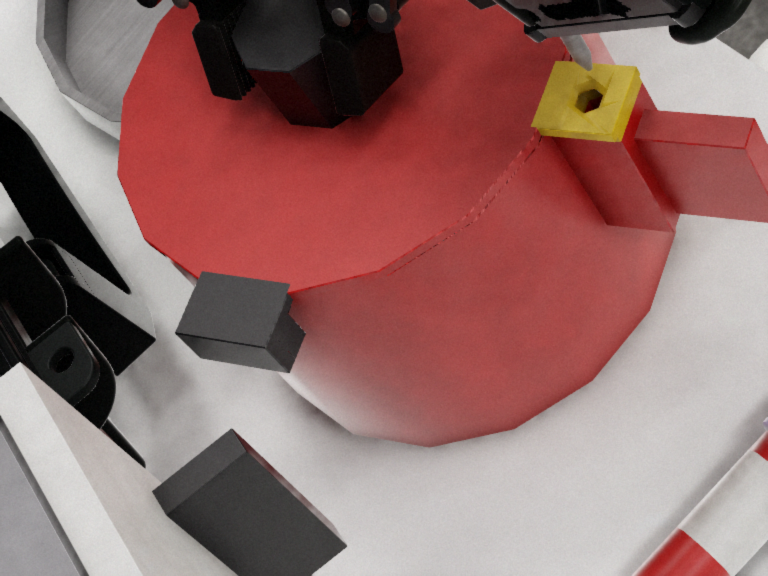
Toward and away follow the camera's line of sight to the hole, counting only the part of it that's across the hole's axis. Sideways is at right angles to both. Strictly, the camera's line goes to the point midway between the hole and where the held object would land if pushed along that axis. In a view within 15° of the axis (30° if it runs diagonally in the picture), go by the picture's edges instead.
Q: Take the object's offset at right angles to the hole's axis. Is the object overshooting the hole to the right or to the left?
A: right
